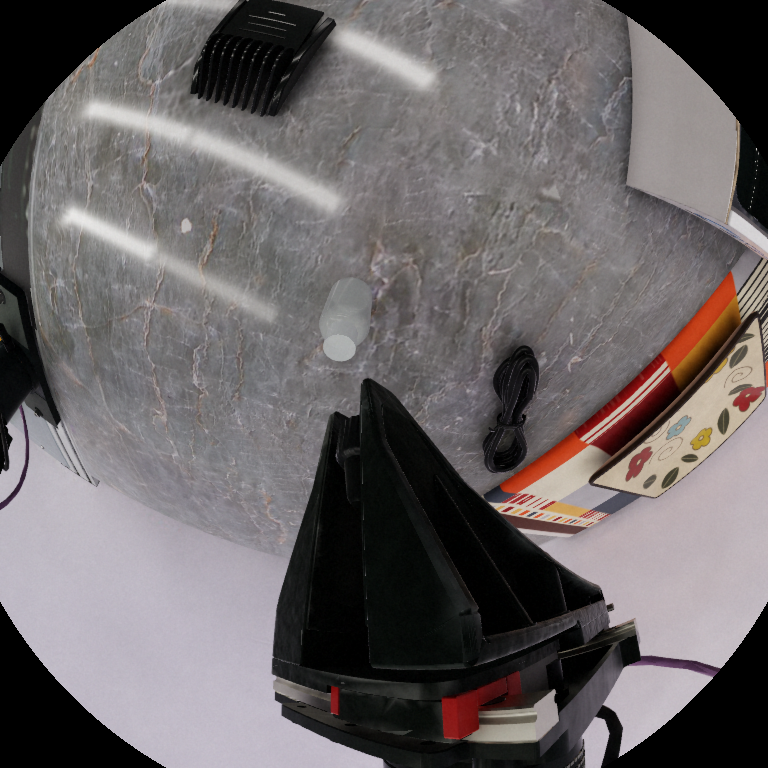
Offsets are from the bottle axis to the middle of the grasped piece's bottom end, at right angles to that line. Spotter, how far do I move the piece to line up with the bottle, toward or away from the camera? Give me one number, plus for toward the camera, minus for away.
+11 mm

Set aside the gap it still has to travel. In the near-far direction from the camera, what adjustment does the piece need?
Move it nearer the camera.

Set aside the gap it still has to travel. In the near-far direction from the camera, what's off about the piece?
It's too far from the camera.

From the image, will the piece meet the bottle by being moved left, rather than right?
Yes

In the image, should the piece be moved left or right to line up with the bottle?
Left
